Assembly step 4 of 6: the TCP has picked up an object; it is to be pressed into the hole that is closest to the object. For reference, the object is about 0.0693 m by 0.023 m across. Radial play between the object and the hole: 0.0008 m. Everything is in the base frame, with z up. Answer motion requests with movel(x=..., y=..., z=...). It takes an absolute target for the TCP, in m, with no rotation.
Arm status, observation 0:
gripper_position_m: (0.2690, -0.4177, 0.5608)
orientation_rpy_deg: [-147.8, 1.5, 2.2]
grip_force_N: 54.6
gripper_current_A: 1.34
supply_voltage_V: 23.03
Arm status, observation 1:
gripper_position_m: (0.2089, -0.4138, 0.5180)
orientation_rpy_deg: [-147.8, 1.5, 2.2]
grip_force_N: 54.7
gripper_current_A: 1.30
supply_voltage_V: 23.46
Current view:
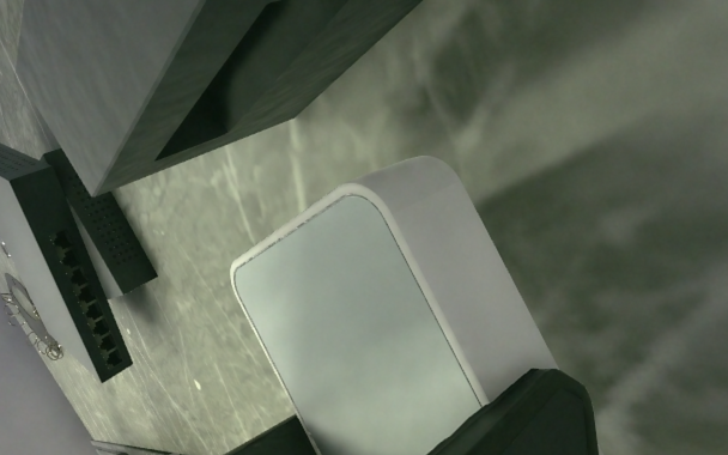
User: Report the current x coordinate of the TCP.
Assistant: 0.2089 m
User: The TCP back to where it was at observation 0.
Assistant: movel(x=0.2690, y=-0.4177, z=0.5608)
